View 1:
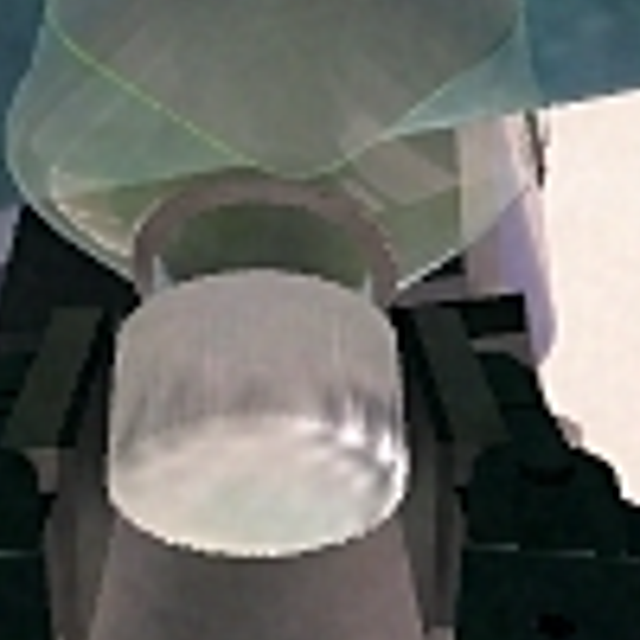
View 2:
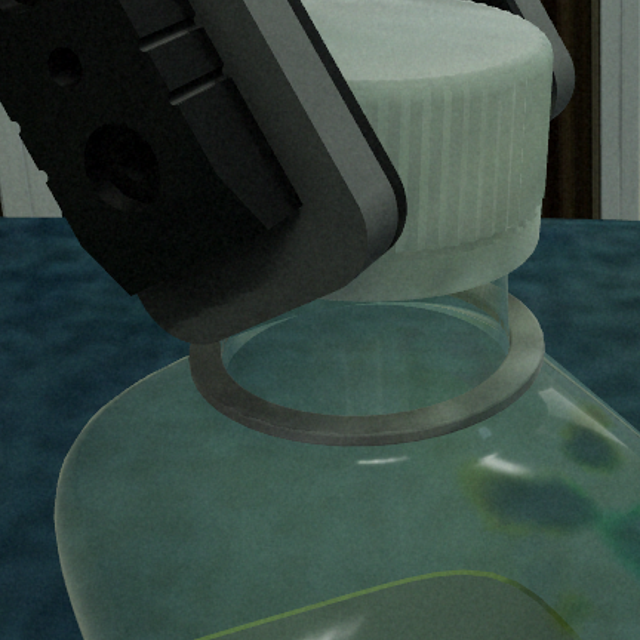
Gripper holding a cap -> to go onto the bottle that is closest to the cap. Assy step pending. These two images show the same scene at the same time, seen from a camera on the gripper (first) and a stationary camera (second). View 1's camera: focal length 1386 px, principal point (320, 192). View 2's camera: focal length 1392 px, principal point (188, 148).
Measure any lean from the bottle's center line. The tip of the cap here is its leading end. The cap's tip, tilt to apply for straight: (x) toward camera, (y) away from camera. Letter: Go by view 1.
y
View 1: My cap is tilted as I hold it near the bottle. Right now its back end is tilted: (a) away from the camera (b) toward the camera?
a
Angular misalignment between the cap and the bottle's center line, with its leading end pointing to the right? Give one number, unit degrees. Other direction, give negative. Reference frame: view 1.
-3
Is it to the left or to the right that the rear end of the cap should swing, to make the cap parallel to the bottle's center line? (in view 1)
Left
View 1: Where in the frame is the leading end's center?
(257, 353)
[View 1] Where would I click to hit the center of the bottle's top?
(264, 277)
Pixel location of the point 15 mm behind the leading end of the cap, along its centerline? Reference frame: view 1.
(257, 472)
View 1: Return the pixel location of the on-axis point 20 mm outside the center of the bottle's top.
(254, 416)
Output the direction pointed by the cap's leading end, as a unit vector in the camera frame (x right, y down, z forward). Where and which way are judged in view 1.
[-0.03, -0.77, 0.64]
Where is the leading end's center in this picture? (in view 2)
(352, 222)
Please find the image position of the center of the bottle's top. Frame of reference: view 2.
(363, 337)
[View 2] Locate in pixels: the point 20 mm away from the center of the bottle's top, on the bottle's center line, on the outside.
(348, 131)
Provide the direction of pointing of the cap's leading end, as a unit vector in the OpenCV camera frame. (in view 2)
[0.01, 0.94, 0.34]
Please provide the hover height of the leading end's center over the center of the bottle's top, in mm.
12 mm
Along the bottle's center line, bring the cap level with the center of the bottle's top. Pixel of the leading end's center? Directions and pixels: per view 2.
(360, 338)
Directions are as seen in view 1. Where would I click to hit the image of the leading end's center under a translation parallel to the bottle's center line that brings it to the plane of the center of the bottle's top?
(263, 276)
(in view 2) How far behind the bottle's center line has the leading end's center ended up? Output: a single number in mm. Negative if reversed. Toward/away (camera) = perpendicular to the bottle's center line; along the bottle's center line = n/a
0
